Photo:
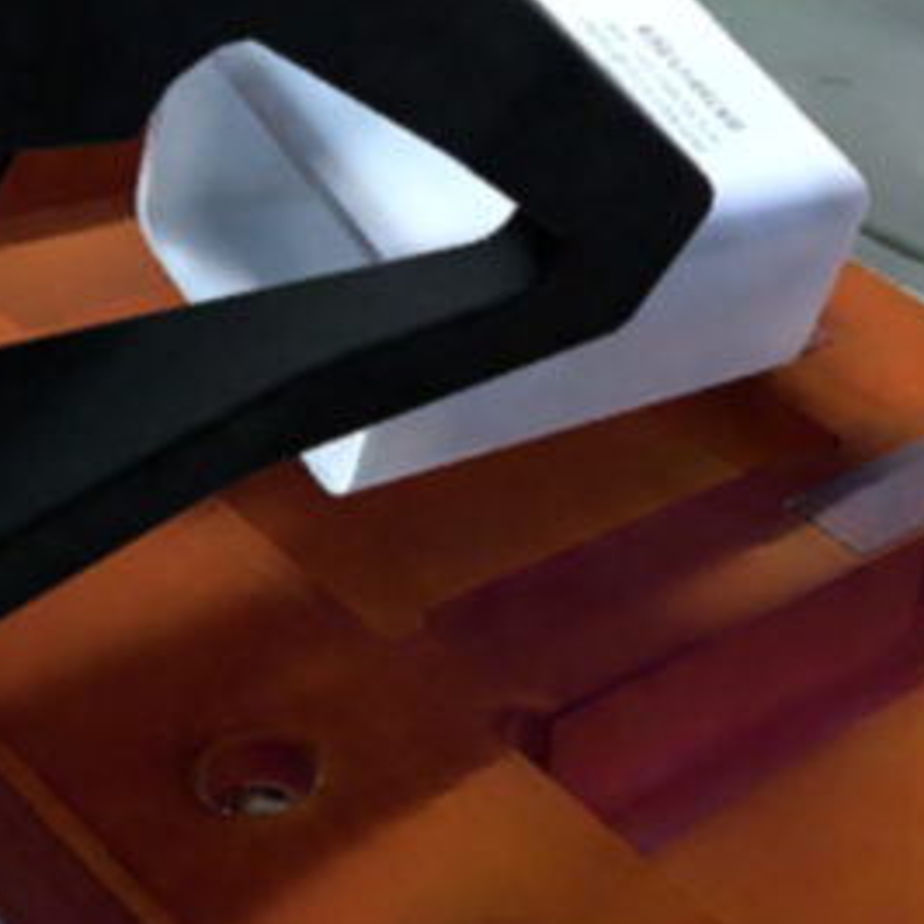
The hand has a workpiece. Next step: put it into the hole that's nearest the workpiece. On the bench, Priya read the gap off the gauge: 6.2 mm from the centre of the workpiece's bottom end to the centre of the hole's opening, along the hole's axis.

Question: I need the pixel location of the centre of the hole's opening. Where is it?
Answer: (493,421)
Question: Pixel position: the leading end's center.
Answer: (486,304)
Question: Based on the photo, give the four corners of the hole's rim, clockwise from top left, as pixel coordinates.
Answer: (99,399), (572,258), (850,441), (387,644)
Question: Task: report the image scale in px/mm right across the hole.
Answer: 12.3
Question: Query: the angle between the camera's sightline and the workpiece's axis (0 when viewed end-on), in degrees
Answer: 50°
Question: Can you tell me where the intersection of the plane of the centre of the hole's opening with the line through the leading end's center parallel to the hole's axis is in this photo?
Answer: (483,365)
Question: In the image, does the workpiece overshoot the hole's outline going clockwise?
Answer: Yes.
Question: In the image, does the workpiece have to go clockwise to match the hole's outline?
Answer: No.
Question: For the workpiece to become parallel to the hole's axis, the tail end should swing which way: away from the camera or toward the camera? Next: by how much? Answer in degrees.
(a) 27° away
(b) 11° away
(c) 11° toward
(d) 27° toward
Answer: b
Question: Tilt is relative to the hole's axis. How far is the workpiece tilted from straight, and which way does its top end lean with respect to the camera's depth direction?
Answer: 11 degrees, top end toward the camera
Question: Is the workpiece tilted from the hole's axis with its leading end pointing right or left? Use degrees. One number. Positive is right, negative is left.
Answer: -10
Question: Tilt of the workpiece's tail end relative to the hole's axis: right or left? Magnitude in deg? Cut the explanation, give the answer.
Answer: right, 10°
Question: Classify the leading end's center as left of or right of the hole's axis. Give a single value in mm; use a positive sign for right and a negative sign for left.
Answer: -1
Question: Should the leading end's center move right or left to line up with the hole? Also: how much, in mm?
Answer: right, 1 mm
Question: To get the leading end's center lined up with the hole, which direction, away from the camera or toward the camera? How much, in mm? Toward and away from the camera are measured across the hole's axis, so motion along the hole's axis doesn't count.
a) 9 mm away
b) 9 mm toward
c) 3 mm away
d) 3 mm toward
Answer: b
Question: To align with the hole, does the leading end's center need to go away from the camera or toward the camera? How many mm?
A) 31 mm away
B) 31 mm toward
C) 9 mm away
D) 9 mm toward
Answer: D
